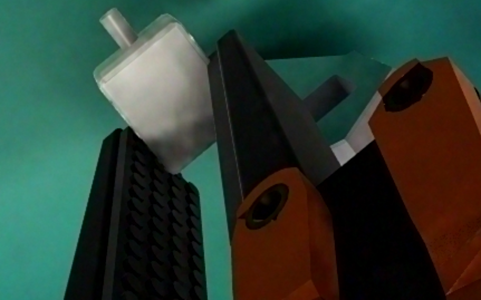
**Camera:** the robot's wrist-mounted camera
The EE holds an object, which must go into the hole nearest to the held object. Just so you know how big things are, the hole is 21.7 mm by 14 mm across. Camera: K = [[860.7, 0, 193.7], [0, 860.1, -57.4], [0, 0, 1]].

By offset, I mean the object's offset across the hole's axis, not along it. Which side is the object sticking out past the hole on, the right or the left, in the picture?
left

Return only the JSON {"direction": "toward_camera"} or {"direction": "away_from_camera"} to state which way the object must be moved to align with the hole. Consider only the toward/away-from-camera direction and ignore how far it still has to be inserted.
{"direction": "away_from_camera"}

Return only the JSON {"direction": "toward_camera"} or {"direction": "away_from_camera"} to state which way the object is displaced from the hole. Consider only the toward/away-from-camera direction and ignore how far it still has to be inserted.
{"direction": "toward_camera"}

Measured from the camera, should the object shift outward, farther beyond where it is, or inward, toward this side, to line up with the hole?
Outward

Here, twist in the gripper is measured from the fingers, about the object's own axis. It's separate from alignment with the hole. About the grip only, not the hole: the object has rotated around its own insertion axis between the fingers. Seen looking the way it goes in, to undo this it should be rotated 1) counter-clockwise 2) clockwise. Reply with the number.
2
